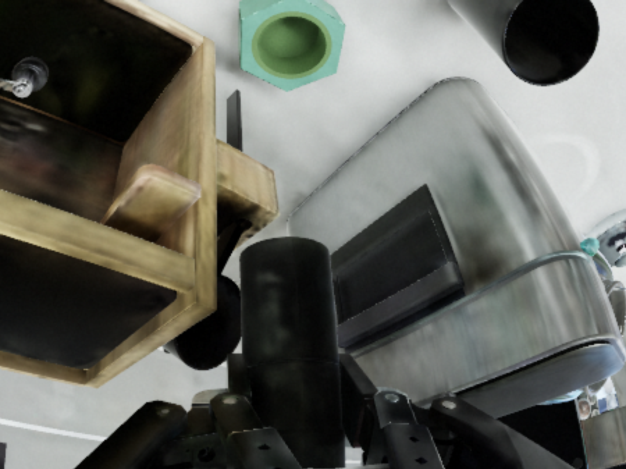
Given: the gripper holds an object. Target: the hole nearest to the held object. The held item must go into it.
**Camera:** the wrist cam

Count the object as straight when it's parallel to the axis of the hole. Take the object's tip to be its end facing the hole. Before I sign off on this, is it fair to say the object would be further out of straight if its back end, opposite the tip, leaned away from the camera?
Yes
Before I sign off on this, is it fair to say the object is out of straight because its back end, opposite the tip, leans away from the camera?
Yes
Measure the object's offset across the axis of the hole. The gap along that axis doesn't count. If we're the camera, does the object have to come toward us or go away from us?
toward us
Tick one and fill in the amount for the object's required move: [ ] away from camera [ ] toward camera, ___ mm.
Toward camera, 22.2 mm
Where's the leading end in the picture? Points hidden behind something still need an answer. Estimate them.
(284, 255)
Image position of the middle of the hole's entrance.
(292, 46)
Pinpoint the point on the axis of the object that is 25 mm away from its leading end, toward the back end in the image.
(288, 314)
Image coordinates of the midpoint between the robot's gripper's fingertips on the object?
(286, 374)
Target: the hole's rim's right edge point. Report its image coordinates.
(326, 41)
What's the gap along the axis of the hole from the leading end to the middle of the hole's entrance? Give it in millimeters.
135.3 mm
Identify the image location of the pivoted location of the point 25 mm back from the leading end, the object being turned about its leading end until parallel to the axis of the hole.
(290, 309)
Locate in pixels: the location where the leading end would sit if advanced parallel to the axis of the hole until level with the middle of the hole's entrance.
(260, 82)
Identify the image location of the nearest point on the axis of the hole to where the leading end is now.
(338, 213)
